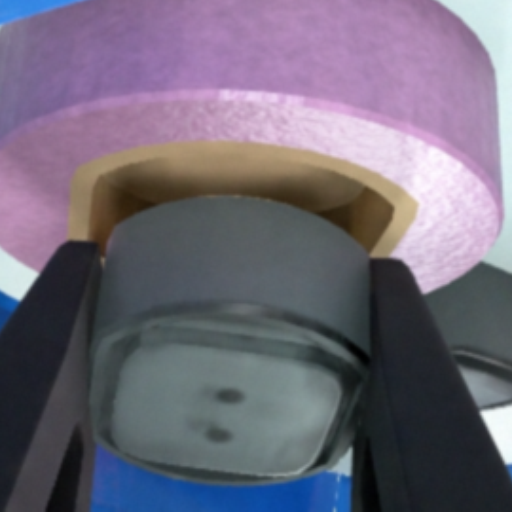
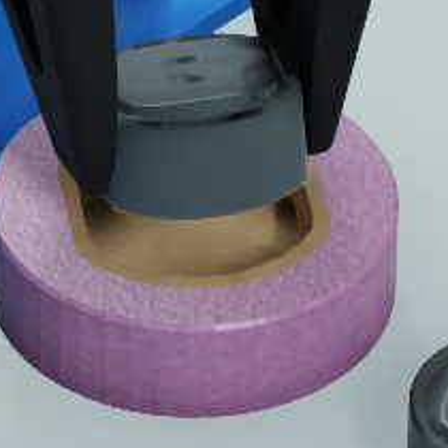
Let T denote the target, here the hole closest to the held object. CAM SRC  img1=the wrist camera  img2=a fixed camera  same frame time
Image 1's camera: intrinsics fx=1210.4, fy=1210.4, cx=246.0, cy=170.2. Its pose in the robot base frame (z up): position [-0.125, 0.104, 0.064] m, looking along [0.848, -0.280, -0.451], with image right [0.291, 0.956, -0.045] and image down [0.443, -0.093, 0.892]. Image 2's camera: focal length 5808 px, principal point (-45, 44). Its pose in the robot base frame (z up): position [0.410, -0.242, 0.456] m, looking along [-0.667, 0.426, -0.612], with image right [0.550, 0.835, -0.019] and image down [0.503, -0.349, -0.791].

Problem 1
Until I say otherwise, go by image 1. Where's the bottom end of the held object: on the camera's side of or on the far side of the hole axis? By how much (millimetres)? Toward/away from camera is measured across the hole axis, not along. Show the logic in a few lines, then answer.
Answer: Image 1: leading end at (233, 288), hole at (235, 230)
Image 2: leading end at (200, 177), hole at (192, 194)
Let g be the gap along the axis, d the offset away from image 1's camera, and s the offset to the right in image 1
s ≈ 0.1 mm
In image 1 it looks 5.4 mm out along the axis: 0.91 g + 0.41 d = 5.4
In image 2 it looks 2.0 mm out along the axis: 0.77 g - 0.6 d + 0.18 s = 2.0
Solving: g = 4.7 mm, d = 2.7 mm
=> 2.7 mm to the far side
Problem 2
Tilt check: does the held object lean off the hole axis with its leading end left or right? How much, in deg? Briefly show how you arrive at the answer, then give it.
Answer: Leading end at (233, 288)
10 mm back along its center line: (226, 378)
If it were straight, that would be at (227, 393)
The difference has a component of 1.3 px left
At about 11.31 px/mm, that's 1.3 / 11.31 = 0.1 mm
Its back end leans asin(0.1 / 10) = 1° that way, so its leading end points right
=> 1° right
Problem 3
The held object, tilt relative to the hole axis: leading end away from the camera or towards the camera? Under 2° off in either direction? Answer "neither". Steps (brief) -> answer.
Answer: If it were straight, the held object would be seen about 69° from end-on
It's seen about 52° from end-on
Its back end leans 69 - 52 = 17° towards the camera, so its leading end points away from the camera
=> Away
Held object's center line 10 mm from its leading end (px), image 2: (193, 99)
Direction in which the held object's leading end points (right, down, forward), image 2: [0.10, 0.92, 0.37]
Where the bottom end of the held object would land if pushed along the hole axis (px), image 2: (200, 207)
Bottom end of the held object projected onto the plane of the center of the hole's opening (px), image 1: (235, 241)
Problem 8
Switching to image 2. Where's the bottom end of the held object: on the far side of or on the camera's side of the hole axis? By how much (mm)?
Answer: 2.6 mm to the camera's side
